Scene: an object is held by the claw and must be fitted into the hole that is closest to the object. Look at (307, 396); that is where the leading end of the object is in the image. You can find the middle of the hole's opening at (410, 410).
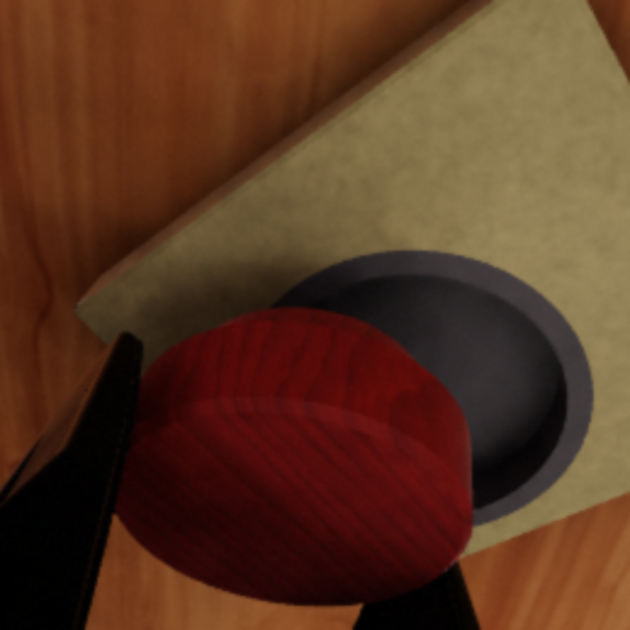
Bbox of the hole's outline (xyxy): [261, 275, 567, 518]
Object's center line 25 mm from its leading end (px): (288, 509)
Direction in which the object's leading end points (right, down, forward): [0.10, -0.71, 0.70]
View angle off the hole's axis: 37.4 degrees
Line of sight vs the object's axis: 49.4 degrees
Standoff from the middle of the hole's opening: 11.4 mm
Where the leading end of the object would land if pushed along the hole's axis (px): (316, 363)
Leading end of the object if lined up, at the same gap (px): (409, 445)

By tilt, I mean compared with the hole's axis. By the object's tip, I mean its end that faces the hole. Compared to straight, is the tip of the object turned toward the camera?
Yes

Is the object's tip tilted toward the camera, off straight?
Yes.

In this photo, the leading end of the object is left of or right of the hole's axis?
Left

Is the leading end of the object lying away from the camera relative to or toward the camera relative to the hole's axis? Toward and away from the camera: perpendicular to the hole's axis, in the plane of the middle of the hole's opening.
Toward
